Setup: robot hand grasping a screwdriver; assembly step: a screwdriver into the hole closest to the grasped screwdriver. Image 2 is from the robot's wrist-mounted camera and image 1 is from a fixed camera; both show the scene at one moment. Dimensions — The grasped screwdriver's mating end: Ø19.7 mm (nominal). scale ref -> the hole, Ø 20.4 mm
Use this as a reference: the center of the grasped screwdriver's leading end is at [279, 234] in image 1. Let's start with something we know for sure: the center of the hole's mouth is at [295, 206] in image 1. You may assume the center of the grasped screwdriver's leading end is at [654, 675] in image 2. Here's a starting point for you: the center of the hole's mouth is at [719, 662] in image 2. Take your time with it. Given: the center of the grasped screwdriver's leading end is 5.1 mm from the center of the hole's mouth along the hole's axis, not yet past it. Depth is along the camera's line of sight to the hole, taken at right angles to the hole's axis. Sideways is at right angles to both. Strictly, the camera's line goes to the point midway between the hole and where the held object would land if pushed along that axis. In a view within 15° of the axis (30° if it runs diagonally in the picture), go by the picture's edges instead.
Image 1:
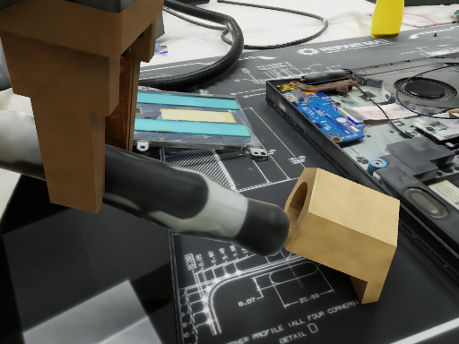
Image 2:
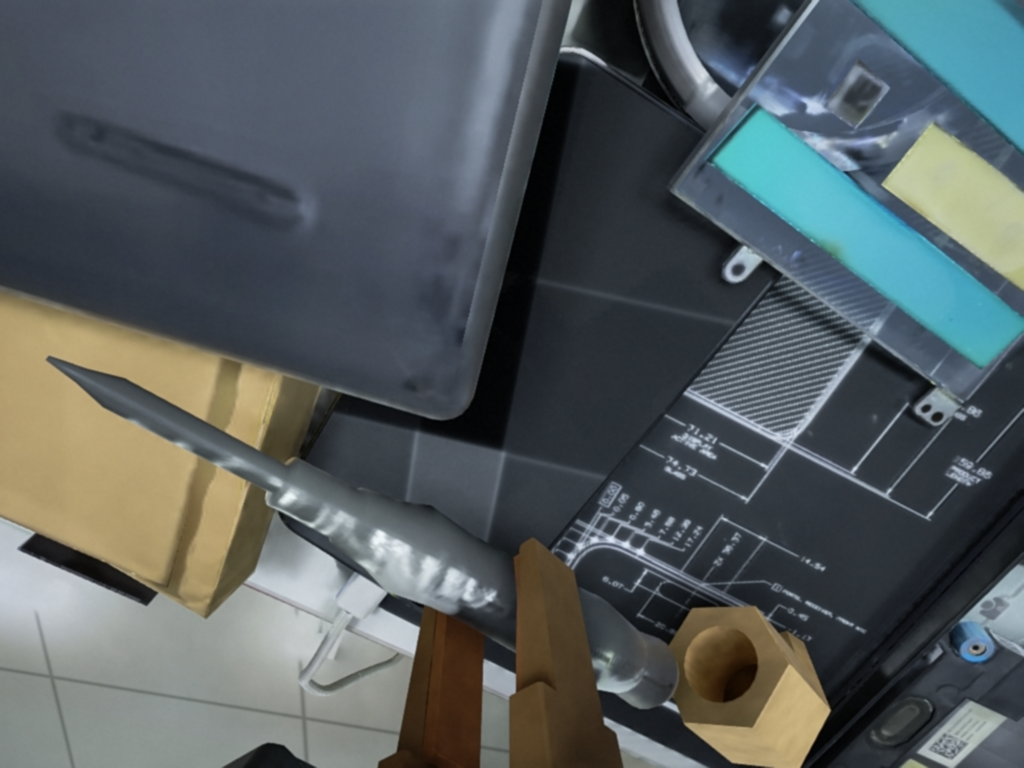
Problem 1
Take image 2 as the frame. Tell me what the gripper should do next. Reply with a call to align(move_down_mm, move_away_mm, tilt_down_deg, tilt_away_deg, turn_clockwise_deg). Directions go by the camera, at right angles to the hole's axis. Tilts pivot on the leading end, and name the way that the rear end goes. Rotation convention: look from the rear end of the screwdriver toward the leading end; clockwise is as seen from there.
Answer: align(-14.5, -9.4, -8, 0, 0)
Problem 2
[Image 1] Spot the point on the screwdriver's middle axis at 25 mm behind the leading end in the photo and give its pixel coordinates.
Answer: [212, 210]
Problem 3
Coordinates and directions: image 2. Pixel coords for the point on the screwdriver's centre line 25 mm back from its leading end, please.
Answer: [601, 648]
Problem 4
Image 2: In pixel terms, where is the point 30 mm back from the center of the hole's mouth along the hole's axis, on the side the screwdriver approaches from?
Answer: [670, 614]
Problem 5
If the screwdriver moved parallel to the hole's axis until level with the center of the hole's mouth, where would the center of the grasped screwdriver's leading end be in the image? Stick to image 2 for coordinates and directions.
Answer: [662, 682]
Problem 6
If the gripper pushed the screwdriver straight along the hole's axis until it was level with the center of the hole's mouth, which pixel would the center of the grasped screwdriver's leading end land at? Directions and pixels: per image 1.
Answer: [292, 239]
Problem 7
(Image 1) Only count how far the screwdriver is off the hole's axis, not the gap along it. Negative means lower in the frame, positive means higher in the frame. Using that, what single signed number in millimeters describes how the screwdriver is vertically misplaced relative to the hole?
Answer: -11.9 mm
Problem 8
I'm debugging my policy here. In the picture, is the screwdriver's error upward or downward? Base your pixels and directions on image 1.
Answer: Downward
